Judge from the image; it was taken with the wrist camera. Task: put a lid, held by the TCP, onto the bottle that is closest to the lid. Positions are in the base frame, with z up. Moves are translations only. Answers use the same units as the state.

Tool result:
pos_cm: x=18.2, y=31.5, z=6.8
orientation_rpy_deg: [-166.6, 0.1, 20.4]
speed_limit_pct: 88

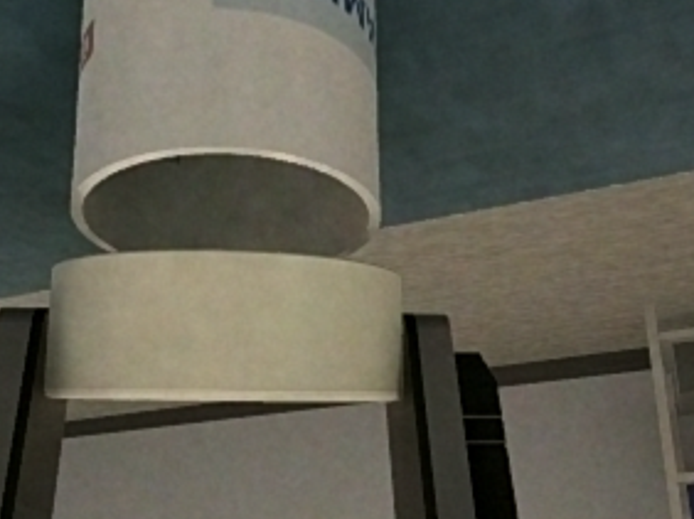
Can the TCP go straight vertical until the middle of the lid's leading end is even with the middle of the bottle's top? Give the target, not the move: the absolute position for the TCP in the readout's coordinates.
x=18.2, y=31.5, z=5.9
